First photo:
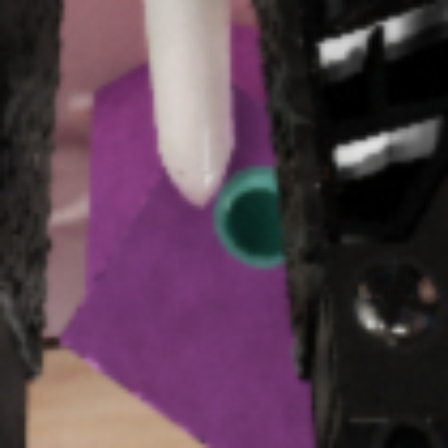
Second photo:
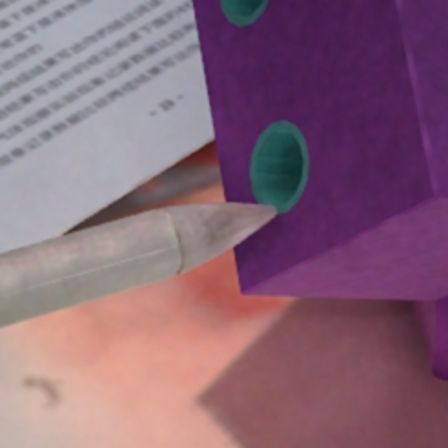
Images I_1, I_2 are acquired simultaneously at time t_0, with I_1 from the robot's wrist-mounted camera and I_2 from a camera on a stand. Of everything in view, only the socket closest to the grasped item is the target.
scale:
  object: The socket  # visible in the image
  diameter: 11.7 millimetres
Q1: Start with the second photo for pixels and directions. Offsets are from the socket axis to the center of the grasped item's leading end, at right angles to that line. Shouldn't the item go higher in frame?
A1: Yes
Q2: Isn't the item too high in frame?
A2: No
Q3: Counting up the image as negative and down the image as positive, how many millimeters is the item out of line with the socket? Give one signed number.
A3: +6.5 mm
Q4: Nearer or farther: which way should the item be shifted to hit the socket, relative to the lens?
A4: Farther
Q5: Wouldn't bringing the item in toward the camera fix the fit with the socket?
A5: No
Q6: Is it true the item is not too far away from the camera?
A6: Yes
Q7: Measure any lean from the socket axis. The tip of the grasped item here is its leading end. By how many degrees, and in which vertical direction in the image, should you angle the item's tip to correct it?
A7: 18° down
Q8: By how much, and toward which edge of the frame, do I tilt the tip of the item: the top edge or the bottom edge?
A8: 18° toward the bottom edge
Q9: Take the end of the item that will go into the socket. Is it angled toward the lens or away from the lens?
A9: Toward the lens
